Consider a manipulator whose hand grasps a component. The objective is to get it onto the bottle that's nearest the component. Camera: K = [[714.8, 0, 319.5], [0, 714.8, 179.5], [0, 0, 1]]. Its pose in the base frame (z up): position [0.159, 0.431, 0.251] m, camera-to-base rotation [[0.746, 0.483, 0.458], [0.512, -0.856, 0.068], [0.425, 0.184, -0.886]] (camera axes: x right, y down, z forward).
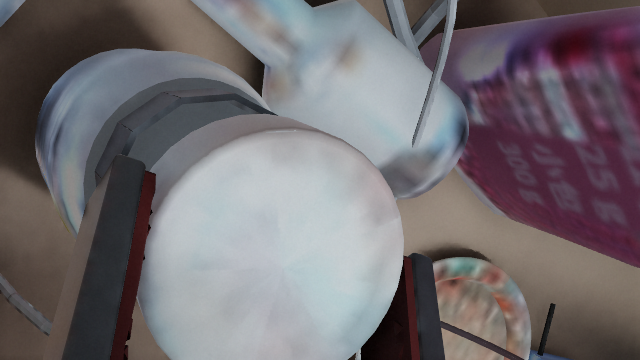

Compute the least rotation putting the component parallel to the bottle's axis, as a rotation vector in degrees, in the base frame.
[-4, 2, 0]

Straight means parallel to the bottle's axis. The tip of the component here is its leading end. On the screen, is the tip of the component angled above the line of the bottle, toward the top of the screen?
Yes

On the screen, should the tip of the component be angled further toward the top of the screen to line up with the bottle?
No

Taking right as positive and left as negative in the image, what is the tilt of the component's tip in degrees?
3°

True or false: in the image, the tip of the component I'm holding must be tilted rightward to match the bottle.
False

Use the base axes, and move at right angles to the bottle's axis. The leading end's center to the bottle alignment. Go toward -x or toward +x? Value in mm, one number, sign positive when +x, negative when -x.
-7.8

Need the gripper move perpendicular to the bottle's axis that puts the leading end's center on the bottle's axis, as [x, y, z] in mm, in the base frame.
[-7.8, 2.5, 0.0]

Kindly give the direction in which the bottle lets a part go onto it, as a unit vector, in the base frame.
[0.00, 0.00, -1.00]

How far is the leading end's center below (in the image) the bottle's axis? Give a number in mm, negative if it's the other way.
6.5
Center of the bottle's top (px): [215, 198]
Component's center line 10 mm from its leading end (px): [266, 250]
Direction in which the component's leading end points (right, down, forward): [-0.37, -0.22, 0.90]
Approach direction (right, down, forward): [-0.42, -0.18, 0.89]
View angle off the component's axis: 24°
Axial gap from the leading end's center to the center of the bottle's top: 8.8 mm
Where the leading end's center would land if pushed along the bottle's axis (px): [237, 225]
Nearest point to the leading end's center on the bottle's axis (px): [227, 207]
